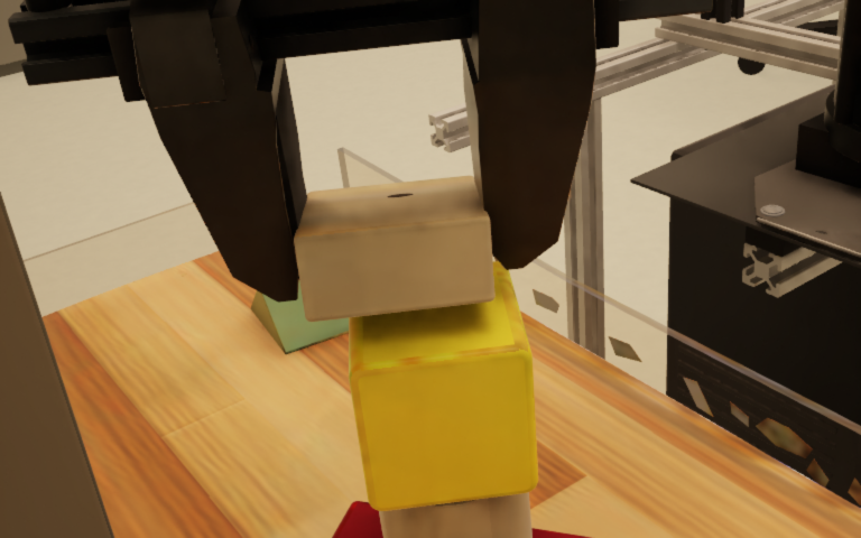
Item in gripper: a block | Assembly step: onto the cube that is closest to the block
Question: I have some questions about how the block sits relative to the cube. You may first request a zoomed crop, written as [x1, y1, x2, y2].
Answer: [260, 70, 710, 520]
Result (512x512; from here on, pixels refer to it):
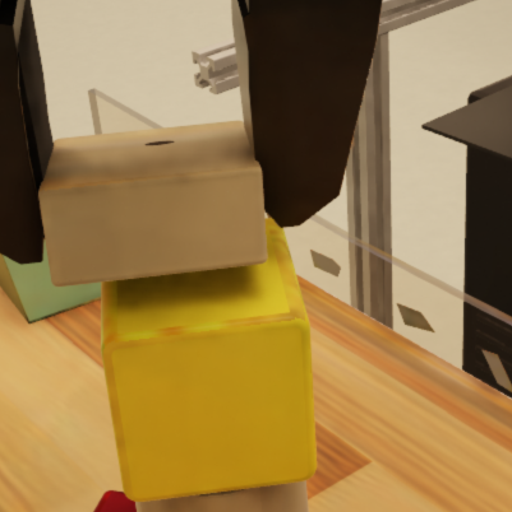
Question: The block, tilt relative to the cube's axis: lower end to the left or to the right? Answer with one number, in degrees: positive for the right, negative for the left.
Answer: 0
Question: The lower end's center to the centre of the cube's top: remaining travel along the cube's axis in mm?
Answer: 3.4 mm
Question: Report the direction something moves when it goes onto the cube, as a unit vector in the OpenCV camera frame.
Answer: [0.09, 0.87, 0.48]
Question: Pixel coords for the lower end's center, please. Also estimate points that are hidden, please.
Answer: (159, 243)
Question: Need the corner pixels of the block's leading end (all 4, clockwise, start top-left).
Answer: (65, 225), (250, 204), (268, 264), (51, 289)
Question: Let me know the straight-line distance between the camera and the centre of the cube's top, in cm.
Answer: 17.2 cm
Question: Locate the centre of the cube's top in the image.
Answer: (197, 270)
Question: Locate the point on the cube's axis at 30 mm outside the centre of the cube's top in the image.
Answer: (176, 79)
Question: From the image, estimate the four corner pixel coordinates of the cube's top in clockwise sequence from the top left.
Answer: (103, 232), (280, 213), (306, 314), (101, 337)
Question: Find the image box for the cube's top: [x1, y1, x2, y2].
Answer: [101, 213, 306, 337]
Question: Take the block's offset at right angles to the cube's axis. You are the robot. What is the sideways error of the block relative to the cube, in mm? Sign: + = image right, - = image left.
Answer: -5.1 mm
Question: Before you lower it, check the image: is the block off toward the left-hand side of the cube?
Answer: Yes
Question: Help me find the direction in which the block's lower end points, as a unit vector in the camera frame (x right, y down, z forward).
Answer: [0.11, 0.95, 0.30]
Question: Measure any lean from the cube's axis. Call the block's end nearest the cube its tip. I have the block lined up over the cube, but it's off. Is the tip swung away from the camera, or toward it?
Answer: Toward the camera.
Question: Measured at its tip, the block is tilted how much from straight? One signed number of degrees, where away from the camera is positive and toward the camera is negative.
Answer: -11°
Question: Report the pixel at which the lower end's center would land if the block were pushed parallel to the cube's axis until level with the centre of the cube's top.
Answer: (161, 263)
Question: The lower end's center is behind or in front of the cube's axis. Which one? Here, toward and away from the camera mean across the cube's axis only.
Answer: Behind
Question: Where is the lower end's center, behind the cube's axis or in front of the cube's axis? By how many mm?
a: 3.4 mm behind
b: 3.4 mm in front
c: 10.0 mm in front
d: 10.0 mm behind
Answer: a
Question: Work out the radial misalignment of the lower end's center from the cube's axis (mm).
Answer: 6.1
